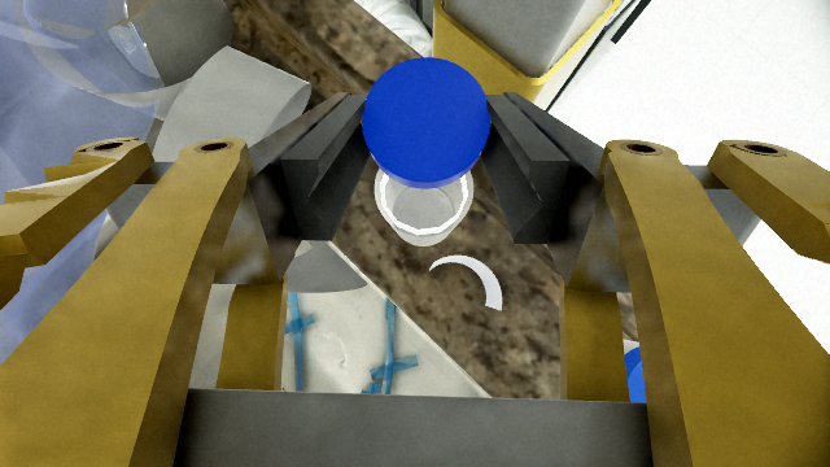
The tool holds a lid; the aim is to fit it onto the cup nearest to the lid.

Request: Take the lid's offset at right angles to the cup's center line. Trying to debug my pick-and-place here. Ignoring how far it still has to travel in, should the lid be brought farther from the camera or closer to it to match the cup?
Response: Closer
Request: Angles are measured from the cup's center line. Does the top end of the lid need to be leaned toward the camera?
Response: No
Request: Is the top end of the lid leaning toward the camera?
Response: Yes
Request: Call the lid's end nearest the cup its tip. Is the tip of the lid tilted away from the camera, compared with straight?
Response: Yes
